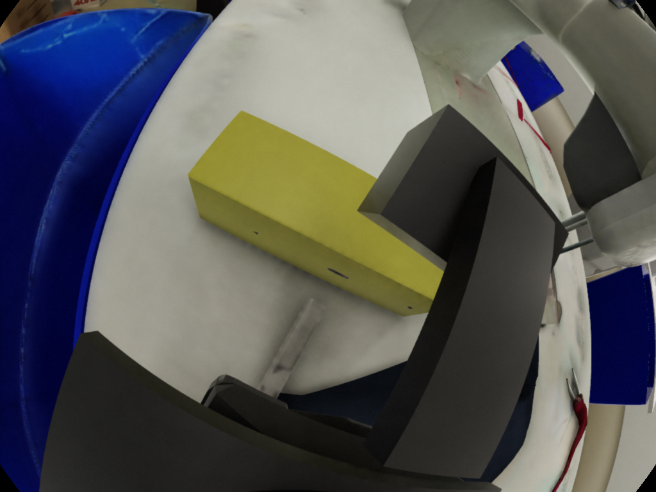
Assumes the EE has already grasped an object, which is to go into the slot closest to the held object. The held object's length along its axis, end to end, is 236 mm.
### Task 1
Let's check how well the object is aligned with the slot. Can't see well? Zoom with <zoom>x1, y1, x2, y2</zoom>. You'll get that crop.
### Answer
<zoom>240, 220, 390, 370</zoom>
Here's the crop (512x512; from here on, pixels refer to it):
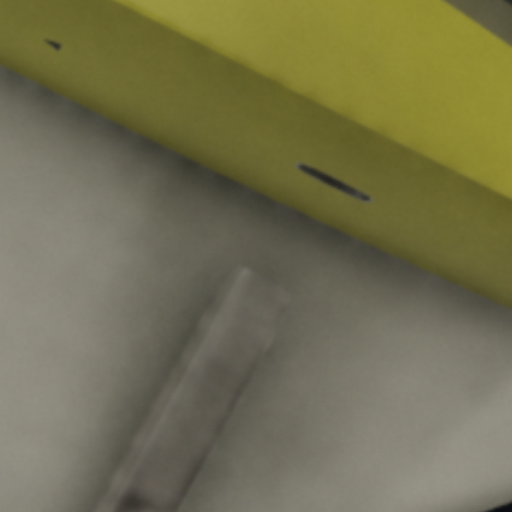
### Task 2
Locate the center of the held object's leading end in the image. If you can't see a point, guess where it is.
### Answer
(264, 278)
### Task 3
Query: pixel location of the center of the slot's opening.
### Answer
(334, 182)
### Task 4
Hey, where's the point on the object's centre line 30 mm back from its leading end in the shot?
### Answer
(172, 446)
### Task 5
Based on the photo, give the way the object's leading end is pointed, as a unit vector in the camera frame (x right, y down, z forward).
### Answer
[0.46, -0.82, 0.35]
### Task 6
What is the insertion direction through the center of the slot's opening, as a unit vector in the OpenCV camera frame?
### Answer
[0.36, -0.84, 0.40]
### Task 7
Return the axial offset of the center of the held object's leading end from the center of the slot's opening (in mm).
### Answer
18.2 mm
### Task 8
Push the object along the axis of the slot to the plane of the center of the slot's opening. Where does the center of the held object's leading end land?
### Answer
(305, 177)
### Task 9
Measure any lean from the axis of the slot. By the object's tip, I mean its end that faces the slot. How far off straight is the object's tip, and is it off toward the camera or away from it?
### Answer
2°, toward the camera
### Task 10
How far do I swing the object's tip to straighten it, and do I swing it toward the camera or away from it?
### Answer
2°, away from the camera
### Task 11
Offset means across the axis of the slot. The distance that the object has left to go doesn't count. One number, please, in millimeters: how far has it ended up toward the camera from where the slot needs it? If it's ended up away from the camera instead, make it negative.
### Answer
-2.7 mm
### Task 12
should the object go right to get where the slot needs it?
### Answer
yes
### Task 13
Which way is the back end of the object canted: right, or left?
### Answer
It's canted left.
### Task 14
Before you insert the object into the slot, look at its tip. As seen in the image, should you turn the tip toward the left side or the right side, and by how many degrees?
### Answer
The left side, 6 degrees
